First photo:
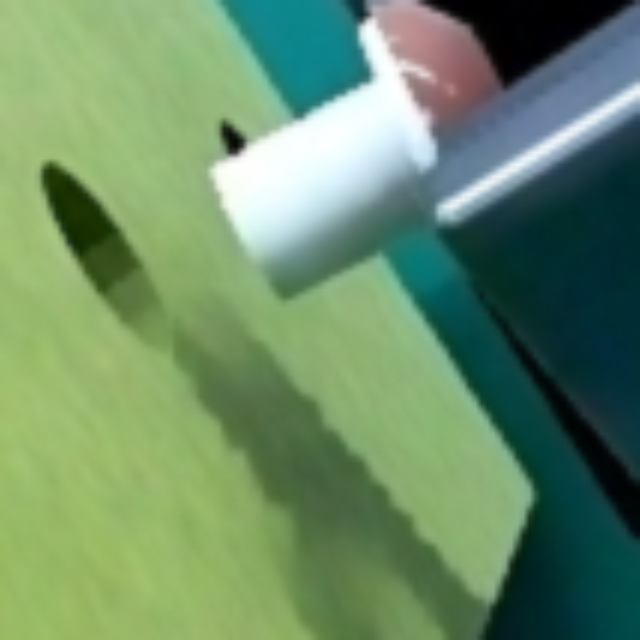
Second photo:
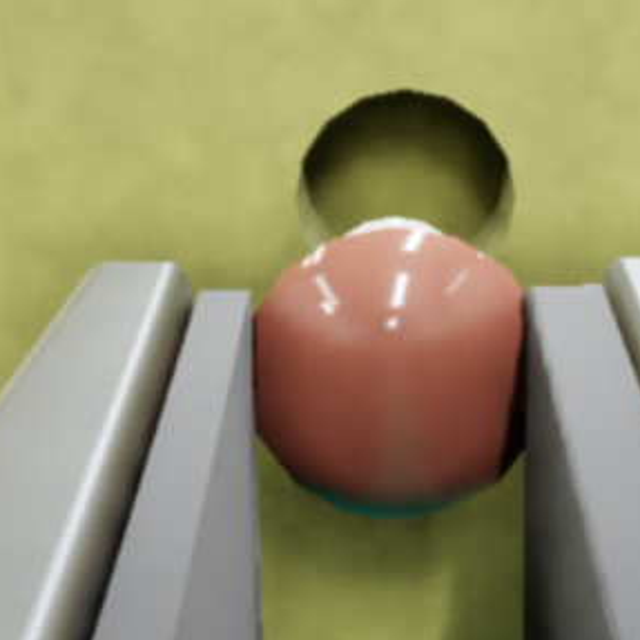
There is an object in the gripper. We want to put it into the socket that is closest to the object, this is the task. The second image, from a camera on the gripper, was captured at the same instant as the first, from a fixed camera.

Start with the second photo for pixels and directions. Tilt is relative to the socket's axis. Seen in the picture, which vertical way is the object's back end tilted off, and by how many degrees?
Down, 6°
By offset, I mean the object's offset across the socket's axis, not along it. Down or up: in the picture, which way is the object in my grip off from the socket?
down
